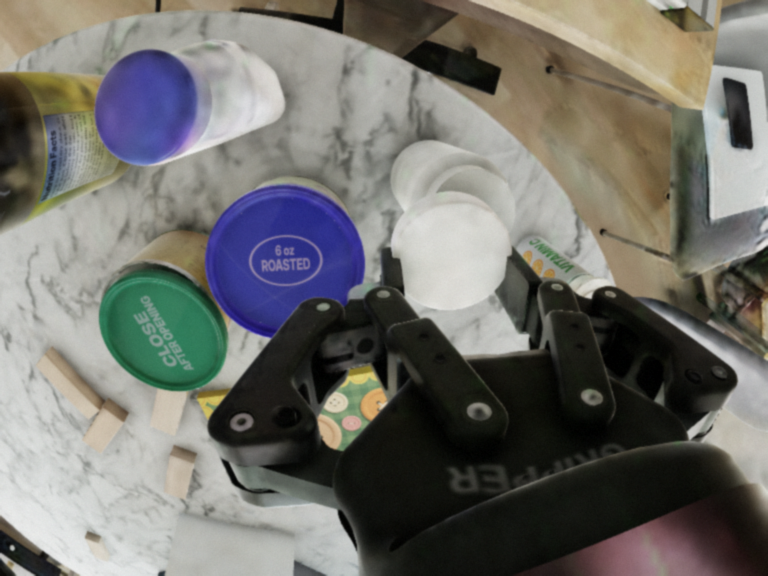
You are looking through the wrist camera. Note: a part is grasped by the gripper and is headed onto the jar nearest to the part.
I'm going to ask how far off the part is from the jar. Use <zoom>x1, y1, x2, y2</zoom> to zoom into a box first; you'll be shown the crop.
<zoom>320, 100, 580, 360</zoom>
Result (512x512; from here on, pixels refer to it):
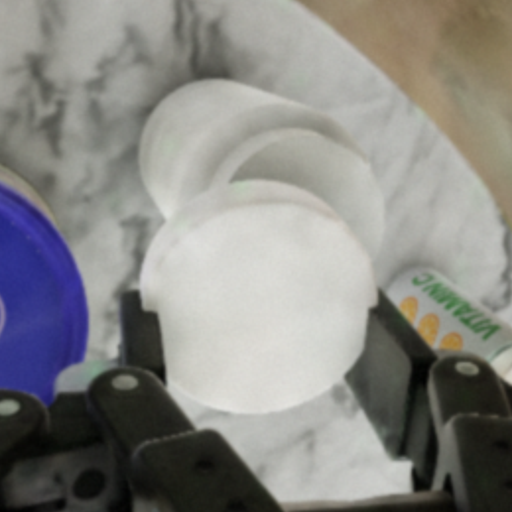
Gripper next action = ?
Swing the part's rear end 4° to the right and 4° toward the top of the picture, pivoting on its leading end. Shift the part 15 mm to the right and 10 mm toward the top of the picture. Then guide it straight on.
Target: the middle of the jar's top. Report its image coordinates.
[303, 225]
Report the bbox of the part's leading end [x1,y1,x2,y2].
[140, 180, 359, 381]
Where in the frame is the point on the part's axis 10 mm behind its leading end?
[260, 306]
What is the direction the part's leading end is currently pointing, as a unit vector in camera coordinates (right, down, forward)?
[-0.04, -0.48, 0.87]
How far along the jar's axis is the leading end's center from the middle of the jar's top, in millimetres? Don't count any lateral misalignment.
13 mm
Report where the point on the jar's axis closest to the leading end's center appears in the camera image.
[322, 240]
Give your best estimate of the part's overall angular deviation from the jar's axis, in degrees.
6°
